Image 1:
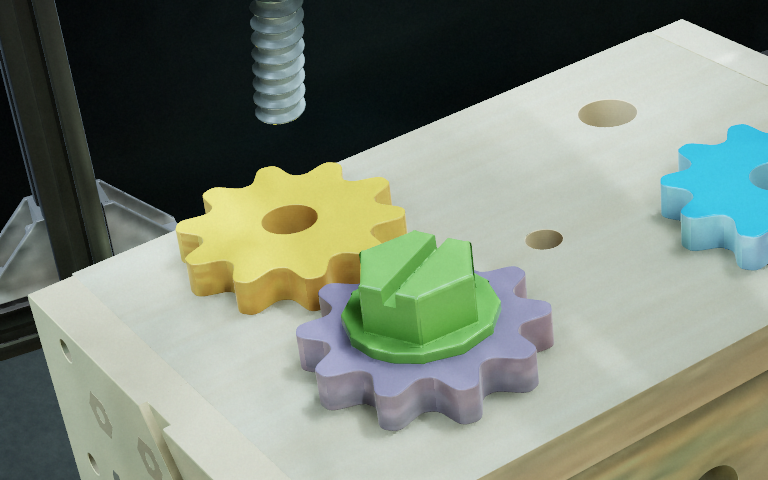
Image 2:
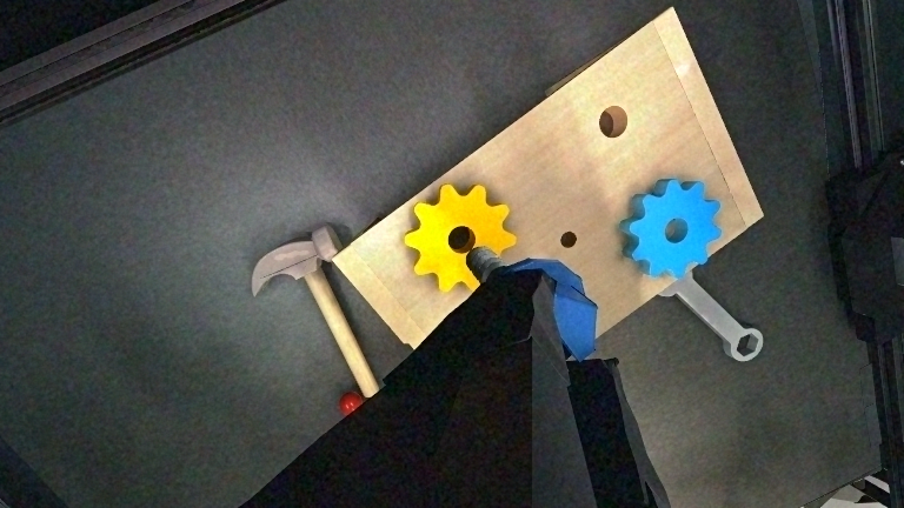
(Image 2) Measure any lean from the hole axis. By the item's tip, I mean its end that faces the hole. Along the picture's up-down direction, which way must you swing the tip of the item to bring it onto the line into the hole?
Downward
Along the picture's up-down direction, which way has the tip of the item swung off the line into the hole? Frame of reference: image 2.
Upward
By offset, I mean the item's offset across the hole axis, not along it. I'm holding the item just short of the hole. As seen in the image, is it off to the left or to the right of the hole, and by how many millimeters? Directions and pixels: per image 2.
To the right, 1.8 mm
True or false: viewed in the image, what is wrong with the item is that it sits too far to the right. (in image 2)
True
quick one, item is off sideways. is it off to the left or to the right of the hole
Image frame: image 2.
to the right
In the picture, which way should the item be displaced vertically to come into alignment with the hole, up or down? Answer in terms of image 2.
Up
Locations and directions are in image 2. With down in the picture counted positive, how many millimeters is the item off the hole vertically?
2.8 mm
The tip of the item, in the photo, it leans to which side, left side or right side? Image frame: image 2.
left
